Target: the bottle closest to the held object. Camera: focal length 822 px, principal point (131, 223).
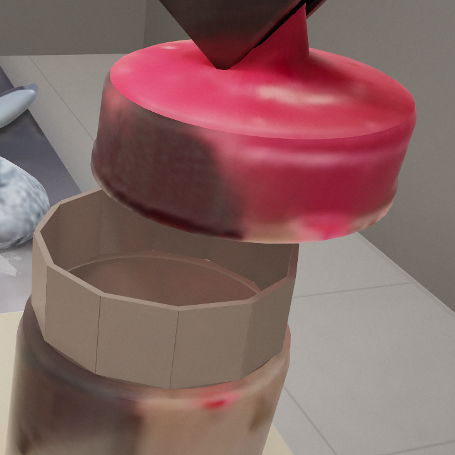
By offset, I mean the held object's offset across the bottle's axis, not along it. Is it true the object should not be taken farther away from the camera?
Yes
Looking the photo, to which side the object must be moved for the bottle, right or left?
Left
